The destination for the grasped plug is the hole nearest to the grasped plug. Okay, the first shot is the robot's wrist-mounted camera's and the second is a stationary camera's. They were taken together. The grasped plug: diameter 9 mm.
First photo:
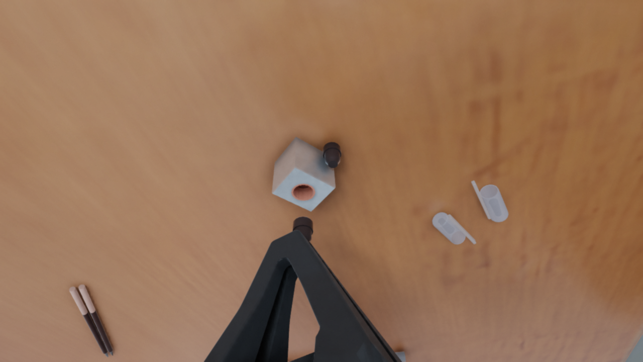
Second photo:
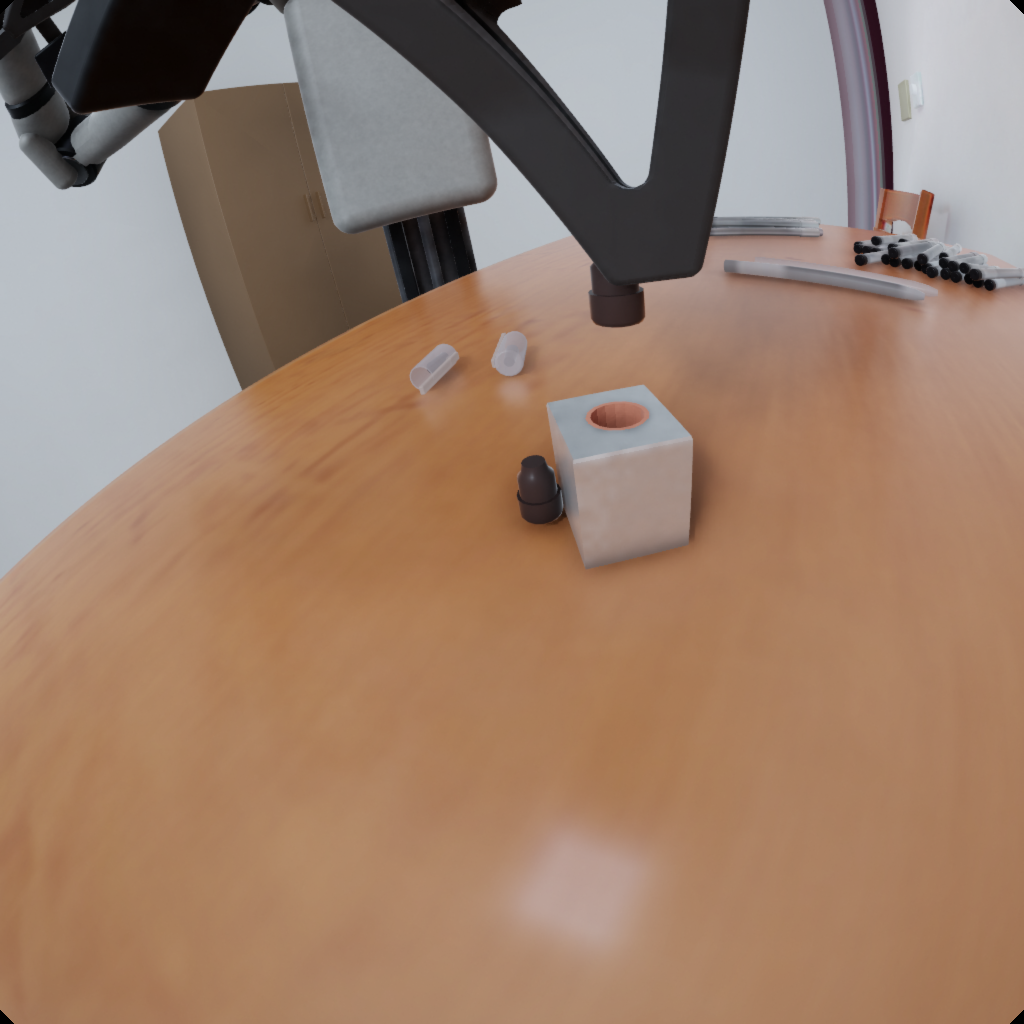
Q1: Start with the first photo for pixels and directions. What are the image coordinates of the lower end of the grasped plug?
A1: [303, 221]
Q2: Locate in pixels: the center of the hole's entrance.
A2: [303, 192]
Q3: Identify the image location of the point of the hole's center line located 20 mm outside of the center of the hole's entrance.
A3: [303, 224]
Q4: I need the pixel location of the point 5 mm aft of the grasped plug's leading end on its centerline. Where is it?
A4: [302, 230]
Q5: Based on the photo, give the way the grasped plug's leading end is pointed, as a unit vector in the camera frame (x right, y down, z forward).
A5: [-0.02, -0.69, 0.73]
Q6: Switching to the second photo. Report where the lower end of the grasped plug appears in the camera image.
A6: [618, 322]
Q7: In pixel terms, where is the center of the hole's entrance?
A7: [617, 415]
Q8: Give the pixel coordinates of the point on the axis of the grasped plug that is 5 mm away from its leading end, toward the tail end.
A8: [616, 293]
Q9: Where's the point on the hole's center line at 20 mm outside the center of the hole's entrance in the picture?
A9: [606, 306]
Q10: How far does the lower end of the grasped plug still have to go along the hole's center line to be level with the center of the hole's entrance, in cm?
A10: 1.65 cm
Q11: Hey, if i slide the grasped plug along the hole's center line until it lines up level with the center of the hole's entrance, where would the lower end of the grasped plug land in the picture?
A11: [626, 409]
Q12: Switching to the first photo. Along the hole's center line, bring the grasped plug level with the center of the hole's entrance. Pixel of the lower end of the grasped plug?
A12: [303, 196]
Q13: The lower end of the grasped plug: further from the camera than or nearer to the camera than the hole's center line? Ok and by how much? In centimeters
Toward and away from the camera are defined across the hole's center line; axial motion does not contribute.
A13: further, 0.26 cm
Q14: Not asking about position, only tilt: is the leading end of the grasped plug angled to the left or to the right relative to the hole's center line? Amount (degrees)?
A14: right, 1°
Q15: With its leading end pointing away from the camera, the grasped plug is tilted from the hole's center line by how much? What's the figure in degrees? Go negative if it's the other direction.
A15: -1
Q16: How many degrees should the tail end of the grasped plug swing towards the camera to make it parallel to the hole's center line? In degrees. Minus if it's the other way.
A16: 1
